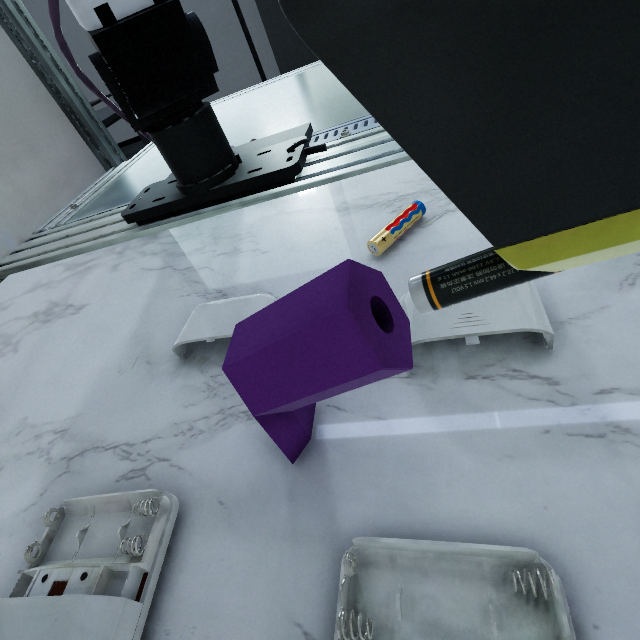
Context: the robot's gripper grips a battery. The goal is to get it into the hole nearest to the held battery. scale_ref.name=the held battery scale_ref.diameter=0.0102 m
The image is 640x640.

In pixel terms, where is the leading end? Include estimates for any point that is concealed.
[414, 296]
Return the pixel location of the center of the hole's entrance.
[382, 314]
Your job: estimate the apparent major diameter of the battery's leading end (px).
40 px
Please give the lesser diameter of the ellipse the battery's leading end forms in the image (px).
10 px
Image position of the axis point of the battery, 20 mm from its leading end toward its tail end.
[497, 268]
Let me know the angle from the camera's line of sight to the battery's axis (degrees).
77°
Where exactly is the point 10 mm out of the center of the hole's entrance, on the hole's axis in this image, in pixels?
[414, 299]
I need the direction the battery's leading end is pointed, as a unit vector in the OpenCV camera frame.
[-0.83, 0.29, 0.47]
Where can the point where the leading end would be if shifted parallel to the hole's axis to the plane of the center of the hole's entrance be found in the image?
[378, 312]
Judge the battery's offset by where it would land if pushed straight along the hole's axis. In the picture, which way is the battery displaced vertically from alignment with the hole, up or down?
Up
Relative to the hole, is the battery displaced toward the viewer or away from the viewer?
Toward the viewer
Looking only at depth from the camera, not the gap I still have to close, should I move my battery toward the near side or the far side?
Toward the far side.
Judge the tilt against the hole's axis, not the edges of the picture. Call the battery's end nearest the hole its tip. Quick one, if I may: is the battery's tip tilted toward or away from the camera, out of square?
Toward
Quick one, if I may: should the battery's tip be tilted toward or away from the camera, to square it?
Away
